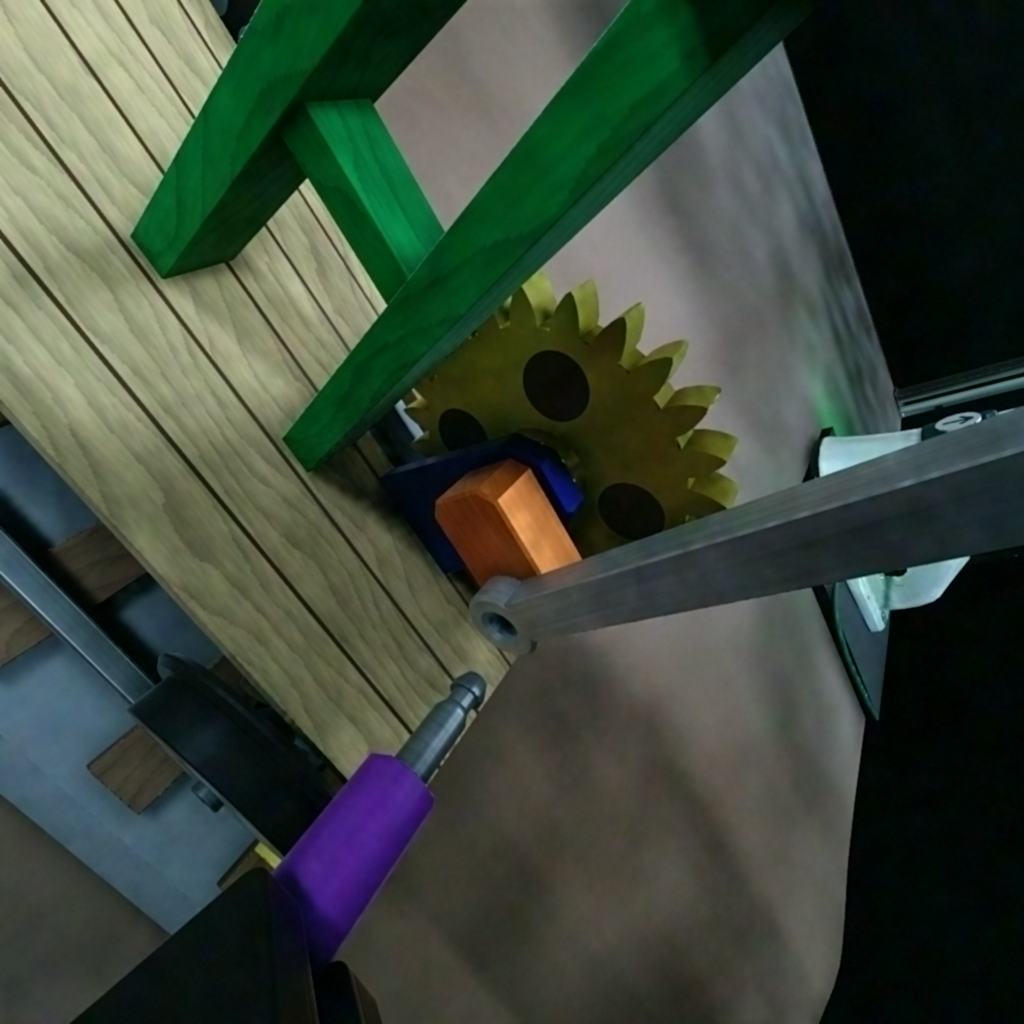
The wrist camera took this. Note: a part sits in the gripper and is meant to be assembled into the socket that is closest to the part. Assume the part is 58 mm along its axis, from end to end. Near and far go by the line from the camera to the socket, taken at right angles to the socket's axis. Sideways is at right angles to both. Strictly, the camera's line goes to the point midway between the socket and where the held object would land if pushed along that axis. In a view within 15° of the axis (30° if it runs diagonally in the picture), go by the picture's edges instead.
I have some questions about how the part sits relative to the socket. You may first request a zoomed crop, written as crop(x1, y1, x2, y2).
crop(280, 590, 570, 880)
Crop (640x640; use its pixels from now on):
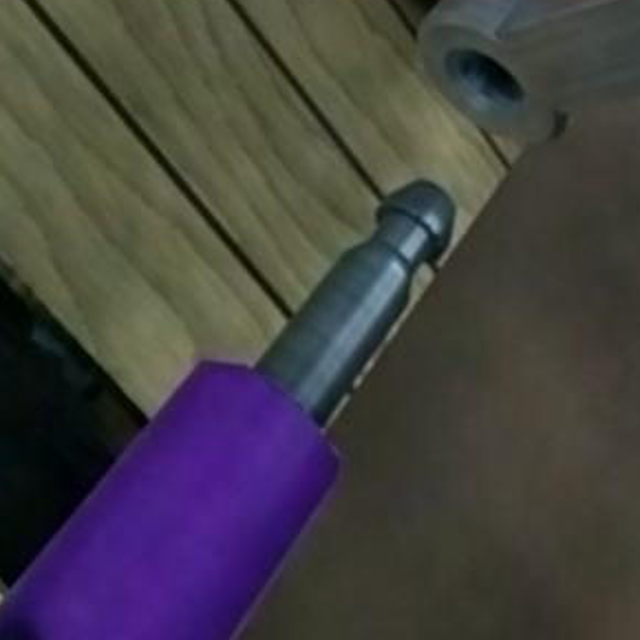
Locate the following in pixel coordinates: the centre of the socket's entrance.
(486, 84)
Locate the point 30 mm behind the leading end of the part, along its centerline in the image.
(155, 576)
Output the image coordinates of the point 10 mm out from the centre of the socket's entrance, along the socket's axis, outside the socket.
(416, 174)
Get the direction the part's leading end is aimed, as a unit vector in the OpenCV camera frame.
[0.49, -0.49, 0.73]
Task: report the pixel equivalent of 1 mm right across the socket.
12.0
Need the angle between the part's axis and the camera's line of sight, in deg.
59.5 deg
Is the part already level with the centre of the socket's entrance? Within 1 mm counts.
no
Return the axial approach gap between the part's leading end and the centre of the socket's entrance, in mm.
11.0 mm
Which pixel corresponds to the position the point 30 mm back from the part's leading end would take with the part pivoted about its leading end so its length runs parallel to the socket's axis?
(146, 582)
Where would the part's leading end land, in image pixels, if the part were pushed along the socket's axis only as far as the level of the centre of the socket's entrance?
(511, 96)
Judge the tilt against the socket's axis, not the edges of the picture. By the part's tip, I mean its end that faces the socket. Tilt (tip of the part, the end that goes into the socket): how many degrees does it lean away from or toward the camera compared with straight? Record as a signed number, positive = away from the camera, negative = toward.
7.5°
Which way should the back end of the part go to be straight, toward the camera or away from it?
Away from the camera, by 7.5°.
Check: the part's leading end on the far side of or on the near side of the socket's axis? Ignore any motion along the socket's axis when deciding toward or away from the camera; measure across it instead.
near side
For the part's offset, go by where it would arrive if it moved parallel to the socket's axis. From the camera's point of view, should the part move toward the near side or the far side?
Toward the far side.
